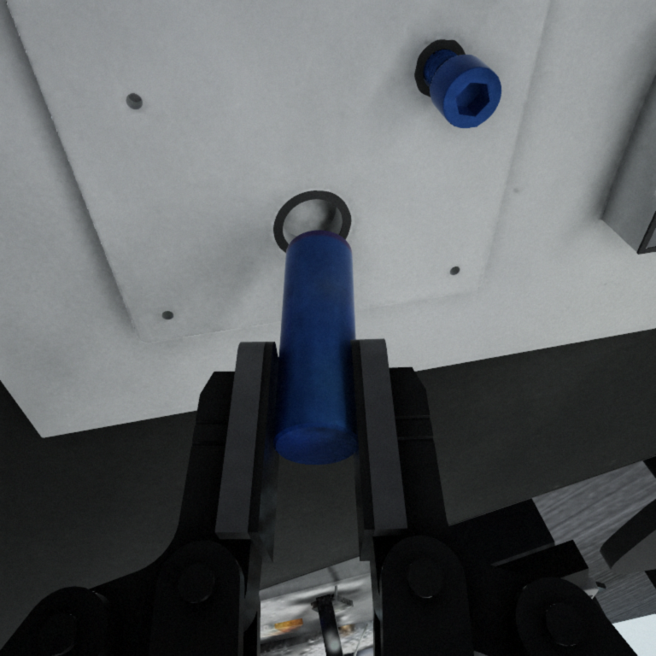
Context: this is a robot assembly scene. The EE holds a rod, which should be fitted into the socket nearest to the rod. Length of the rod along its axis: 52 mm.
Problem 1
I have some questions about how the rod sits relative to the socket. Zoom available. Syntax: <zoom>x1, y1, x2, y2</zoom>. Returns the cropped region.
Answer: <zoom>80, 110, 480, 510</zoom>
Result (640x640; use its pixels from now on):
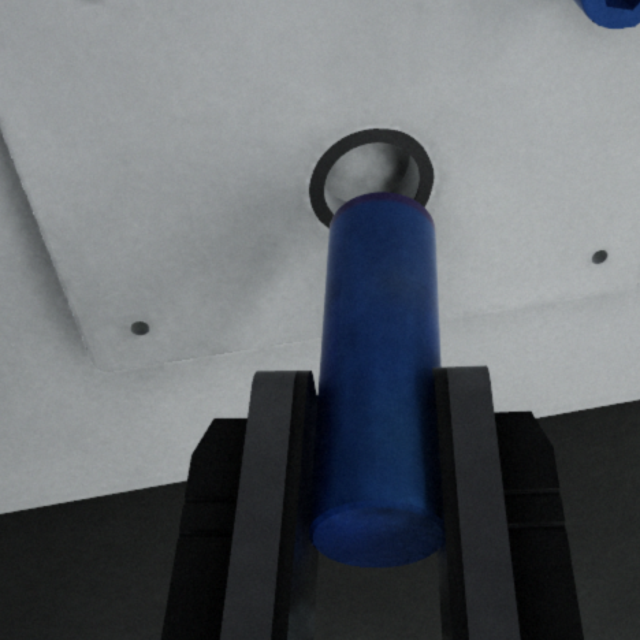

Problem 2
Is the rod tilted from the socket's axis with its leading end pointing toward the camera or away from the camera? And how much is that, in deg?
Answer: Toward, 3°

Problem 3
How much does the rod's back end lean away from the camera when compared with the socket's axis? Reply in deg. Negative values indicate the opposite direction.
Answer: 3

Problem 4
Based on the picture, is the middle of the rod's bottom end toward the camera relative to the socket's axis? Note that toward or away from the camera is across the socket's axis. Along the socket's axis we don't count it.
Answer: Yes

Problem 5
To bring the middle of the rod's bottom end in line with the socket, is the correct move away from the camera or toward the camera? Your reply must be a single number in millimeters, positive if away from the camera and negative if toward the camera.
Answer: 4.6

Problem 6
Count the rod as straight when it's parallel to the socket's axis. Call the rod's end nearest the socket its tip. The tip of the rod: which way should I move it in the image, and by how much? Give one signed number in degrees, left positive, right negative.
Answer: 13°

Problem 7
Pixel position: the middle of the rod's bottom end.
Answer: [382, 230]

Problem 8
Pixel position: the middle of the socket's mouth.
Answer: [373, 187]

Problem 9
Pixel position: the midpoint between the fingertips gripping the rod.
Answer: [374, 452]

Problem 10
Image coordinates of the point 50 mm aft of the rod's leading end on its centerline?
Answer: [379, 526]

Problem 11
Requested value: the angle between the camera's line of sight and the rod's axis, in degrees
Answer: 42°

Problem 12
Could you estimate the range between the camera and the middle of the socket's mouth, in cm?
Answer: 14.6 cm

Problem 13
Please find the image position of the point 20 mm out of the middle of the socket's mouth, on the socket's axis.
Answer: [397, 257]

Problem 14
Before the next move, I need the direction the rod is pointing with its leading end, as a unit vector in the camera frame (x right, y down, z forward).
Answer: [0.00, -0.77, 0.64]

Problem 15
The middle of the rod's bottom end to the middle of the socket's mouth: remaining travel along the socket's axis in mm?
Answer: 18.2 mm

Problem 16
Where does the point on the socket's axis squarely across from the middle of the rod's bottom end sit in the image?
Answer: [395, 250]

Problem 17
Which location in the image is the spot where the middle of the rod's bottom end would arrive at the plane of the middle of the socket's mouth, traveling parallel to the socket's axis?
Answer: [361, 167]
